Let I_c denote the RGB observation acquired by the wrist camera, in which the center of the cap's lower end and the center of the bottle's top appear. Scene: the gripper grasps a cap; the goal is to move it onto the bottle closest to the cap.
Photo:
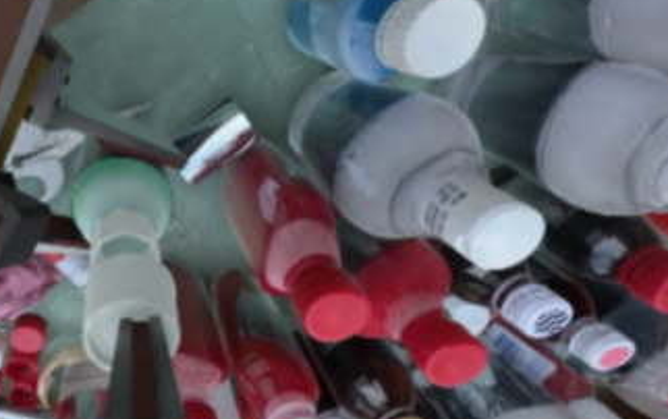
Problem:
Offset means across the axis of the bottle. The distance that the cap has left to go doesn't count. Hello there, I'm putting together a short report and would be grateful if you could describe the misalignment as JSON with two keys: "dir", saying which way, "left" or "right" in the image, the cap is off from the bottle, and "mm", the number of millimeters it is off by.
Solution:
{"dir": "right", "mm": 1.3}
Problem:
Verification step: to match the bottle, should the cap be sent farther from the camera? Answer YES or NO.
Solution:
NO
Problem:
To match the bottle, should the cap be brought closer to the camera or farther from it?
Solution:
Closer
